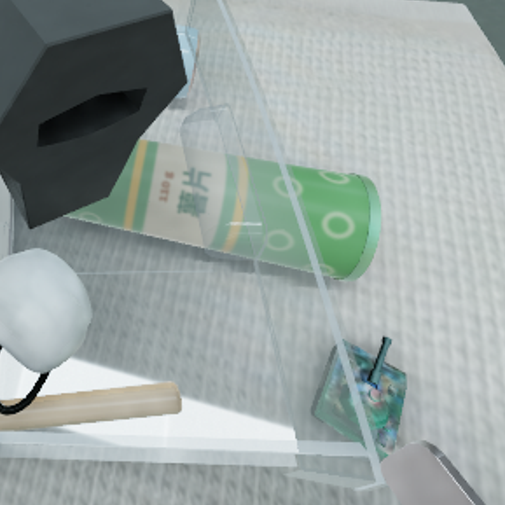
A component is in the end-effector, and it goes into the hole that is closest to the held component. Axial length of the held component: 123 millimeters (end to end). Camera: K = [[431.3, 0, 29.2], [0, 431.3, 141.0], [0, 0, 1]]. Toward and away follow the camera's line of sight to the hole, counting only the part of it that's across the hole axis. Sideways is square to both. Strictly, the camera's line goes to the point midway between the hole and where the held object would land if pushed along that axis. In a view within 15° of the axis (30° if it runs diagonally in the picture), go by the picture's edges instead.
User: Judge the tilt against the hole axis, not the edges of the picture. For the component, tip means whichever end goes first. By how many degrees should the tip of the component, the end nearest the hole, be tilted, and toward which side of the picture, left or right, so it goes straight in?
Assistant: 4.6° to the left

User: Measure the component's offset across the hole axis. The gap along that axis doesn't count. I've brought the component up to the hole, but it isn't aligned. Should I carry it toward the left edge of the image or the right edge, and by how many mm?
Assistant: The left edge, 6.7 mm

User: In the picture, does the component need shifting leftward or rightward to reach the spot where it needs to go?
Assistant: It needs shifting leftward.

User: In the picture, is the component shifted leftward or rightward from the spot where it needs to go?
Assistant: It's shifted rightward.

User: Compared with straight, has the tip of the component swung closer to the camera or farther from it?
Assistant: farther

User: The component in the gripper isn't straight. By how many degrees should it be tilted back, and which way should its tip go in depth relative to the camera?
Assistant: 17.2°, tip toward the camera

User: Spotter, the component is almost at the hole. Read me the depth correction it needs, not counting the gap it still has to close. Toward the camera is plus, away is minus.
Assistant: -8.7 mm

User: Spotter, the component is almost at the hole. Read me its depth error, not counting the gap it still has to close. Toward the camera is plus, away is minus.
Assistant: +8.7 mm

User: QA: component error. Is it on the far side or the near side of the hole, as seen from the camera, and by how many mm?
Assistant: Near side, 8.7 mm
